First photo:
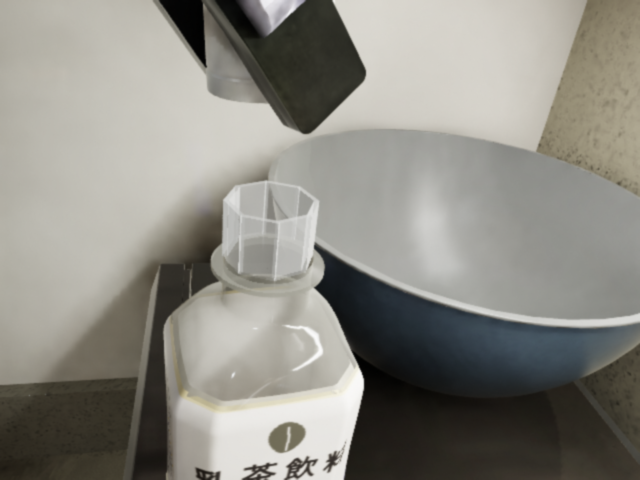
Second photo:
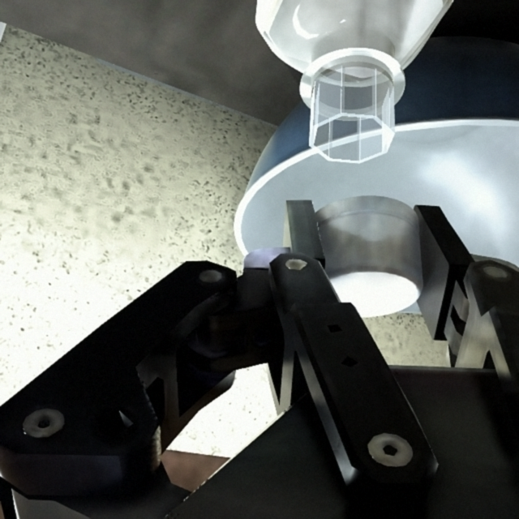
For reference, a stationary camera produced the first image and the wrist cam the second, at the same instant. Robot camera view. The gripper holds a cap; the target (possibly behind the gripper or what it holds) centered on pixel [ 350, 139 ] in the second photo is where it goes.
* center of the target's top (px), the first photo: (272, 200)
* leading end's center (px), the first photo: (271, 86)
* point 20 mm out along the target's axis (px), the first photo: (277, 130)
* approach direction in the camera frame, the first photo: [-0.11, 0.86, 0.50]
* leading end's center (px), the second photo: (361, 227)
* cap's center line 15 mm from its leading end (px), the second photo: (364, 273)
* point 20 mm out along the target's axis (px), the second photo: (349, 196)
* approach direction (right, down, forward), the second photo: [0.08, -0.91, 0.41]
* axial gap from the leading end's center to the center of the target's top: 30 mm
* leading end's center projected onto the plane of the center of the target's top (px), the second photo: (362, 139)
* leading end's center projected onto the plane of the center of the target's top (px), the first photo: (263, 195)
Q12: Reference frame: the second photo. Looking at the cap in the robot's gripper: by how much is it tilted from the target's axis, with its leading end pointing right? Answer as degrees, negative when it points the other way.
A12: -4
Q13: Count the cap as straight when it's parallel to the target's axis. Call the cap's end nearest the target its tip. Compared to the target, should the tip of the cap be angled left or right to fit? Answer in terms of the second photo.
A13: Right.
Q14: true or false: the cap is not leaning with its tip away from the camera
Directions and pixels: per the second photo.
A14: false
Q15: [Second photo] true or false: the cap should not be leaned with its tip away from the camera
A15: true
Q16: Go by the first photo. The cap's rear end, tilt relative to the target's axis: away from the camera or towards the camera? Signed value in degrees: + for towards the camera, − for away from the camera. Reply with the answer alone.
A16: +1
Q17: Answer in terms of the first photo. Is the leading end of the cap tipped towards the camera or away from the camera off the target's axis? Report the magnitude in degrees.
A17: 1 degree away
